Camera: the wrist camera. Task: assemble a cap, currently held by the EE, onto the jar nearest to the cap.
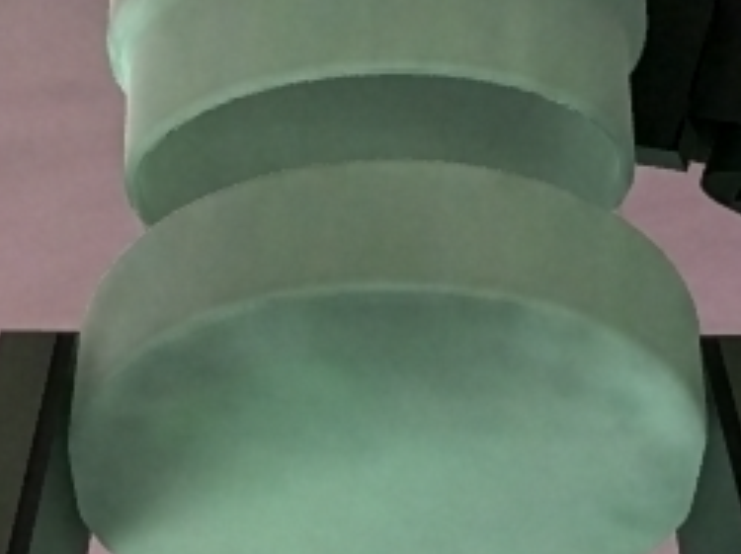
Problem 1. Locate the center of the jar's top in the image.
(381, 192)

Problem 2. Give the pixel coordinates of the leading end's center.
(388, 355)

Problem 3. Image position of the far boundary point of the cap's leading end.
(392, 518)

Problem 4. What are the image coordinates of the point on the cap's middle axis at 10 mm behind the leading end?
(390, 449)

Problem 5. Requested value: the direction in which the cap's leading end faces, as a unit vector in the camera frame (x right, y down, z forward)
[0.00, -0.80, 0.60]

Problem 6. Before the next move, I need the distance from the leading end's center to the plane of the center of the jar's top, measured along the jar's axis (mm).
15

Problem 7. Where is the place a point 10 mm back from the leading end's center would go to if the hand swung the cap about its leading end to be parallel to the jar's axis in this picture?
(391, 463)

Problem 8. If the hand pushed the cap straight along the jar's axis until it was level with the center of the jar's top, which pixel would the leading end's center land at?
(384, 202)

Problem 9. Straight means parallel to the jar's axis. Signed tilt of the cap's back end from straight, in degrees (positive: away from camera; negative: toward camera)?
-15°

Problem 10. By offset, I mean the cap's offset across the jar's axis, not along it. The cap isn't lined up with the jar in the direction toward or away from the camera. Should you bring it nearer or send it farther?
Nearer

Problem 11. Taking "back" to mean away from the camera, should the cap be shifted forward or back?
forward
